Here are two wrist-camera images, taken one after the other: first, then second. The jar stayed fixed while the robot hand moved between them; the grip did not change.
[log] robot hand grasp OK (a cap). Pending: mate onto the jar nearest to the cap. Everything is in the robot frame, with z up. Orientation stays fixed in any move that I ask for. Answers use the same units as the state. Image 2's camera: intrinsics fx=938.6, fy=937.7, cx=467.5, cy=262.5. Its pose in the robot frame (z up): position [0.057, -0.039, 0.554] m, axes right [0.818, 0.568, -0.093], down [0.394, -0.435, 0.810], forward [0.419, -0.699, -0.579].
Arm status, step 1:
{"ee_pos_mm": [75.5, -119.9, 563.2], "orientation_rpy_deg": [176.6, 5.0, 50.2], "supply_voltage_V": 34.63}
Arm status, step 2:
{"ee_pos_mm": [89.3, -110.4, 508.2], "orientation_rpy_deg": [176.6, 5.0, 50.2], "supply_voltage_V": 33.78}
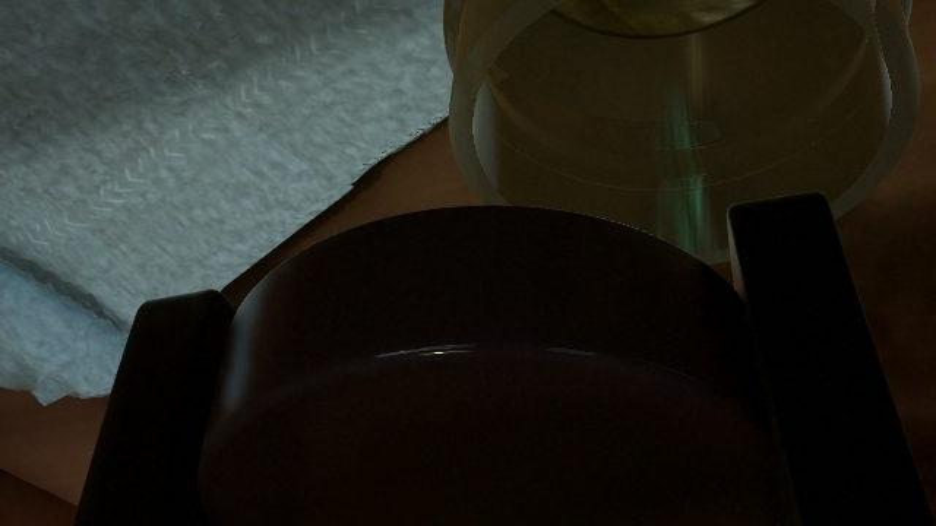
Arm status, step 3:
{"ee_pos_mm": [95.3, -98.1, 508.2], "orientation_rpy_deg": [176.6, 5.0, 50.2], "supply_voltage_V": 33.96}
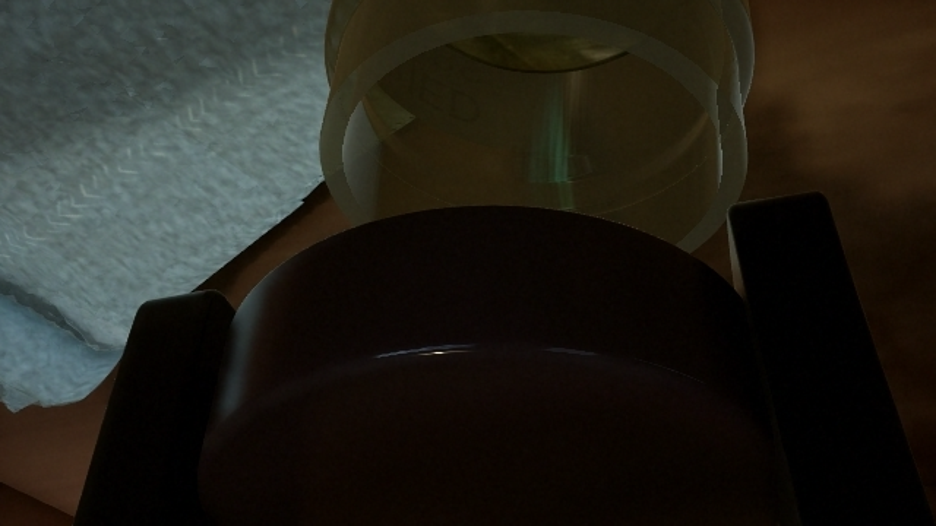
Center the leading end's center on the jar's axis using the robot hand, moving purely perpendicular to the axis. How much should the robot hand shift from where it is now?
[-1.3, 4.9, 0.0]
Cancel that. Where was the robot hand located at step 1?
[75.5, -119.9, 563.2]
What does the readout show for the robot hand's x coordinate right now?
95.3 mm
